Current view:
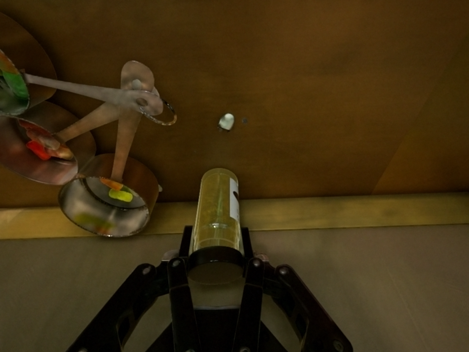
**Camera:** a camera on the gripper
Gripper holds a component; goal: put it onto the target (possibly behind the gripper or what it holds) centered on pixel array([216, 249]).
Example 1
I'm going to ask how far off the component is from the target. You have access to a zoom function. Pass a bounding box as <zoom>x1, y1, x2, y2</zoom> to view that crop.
<zoom>180, 210, 280, 310</zoom>
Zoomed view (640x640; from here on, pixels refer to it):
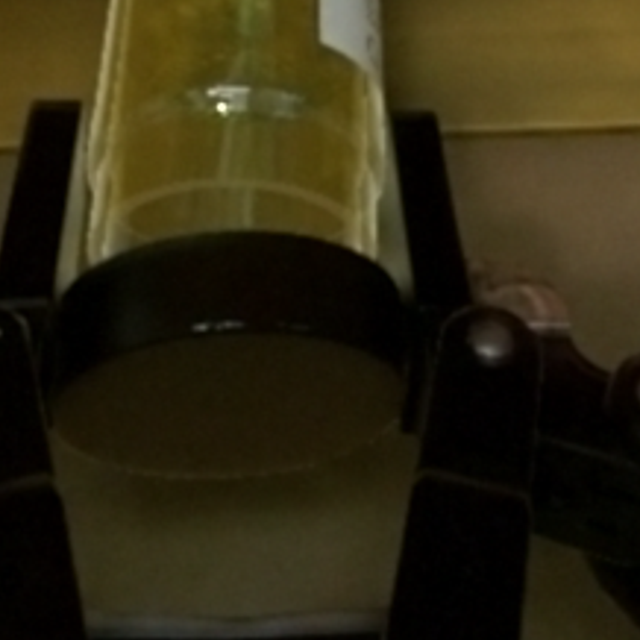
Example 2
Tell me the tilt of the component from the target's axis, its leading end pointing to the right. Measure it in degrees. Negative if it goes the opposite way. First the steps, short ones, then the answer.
Leading end at [229, 314]
10 mm back along its center line: [230, 394]
If it were straight, that would be at [225, 394]
The difference has a component of 5.1 px to the right
At about 8.23 px/mm, that's 5.1 / 8.23 = 0.6 mm
Its tail end leans asin(0.6 / 10) = 3° that way, so its leading end points to the left
Final answer: -3
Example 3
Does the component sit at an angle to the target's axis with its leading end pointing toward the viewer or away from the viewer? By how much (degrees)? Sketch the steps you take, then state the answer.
Leading end at [229, 314]
10 mm back along its center line: [230, 394]
If it were straight, that would be at [225, 394]
The difference has a component of 0.8 px away from the viewer
At about 3.61 px/mm, that's 0.8 / 3.61 = 0.2 mm
Its tail end leans asin(0.2 / 10) = 1° that way, so its leading end points toward the viewer
Final answer: toward, 1°
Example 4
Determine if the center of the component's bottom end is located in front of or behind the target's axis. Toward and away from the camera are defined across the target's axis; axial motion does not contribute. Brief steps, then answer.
Leading end at [229, 314], target at [232, 256]
Gap along the axis ≈ 9.2 mm
Pushed straight on, it lands at [233, 248]
Its miss has a component of 8.4 px toward the viewer
Scale that way ≈ 3.84 px/mm
Offset = 8.4 / 3.84 = 2.2 mm
Final answer: in front
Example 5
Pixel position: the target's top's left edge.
[86, 252]
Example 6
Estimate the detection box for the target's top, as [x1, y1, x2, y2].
[87, 177, 377, 325]
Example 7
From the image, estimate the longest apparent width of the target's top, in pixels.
290 px
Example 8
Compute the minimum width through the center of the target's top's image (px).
146 px
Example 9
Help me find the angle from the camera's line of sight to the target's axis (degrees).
61°
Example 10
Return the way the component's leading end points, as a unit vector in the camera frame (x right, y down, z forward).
[-0.08, -0.68, 0.73]
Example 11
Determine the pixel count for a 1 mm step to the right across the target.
7.5
